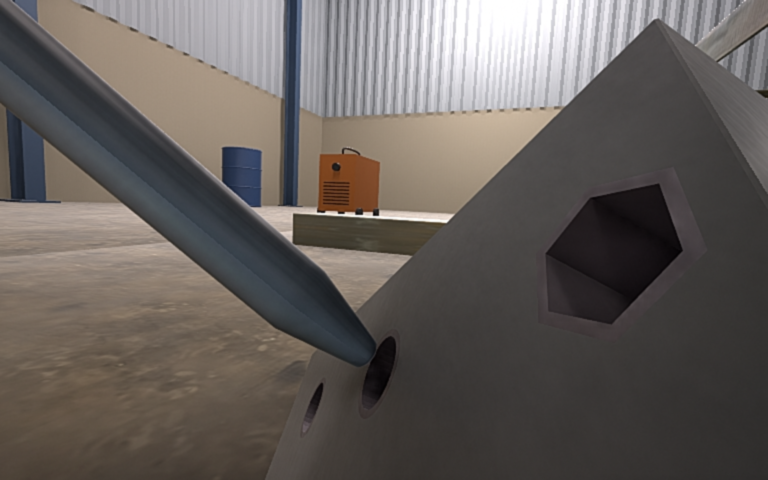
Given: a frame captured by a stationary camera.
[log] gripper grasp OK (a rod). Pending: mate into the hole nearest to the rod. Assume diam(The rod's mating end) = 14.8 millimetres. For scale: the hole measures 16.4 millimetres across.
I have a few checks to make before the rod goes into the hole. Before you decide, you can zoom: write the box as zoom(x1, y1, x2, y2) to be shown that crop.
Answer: zoom(70, 120, 430, 480)
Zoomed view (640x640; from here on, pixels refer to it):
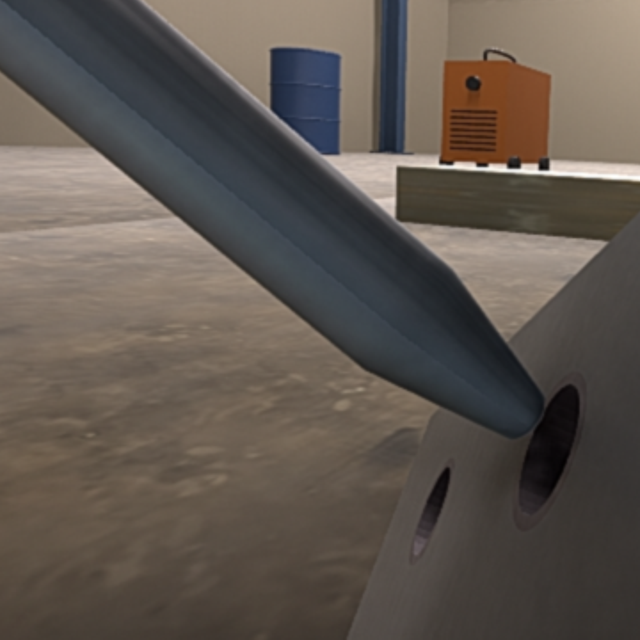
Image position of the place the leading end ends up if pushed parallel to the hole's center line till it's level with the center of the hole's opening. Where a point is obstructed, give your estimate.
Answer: (565, 435)
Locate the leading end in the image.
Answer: (533, 421)
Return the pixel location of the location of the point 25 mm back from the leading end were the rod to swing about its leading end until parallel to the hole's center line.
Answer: (332, 338)
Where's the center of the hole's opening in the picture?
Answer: (548, 447)
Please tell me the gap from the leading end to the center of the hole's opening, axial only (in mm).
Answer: 4.4
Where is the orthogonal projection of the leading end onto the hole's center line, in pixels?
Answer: (516, 434)
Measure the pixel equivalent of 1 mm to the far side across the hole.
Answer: 2.5
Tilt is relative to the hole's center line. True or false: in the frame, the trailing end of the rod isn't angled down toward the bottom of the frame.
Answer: True
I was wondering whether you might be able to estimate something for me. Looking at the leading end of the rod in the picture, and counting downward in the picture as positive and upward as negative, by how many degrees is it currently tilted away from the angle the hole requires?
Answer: +16°
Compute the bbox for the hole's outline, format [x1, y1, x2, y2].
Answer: [518, 384, 579, 515]
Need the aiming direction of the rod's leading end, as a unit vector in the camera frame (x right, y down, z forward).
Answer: [0.74, 0.67, 0.13]
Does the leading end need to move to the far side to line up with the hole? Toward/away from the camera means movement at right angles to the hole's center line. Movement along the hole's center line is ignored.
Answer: yes
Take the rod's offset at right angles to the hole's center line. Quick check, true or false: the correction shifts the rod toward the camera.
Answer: False
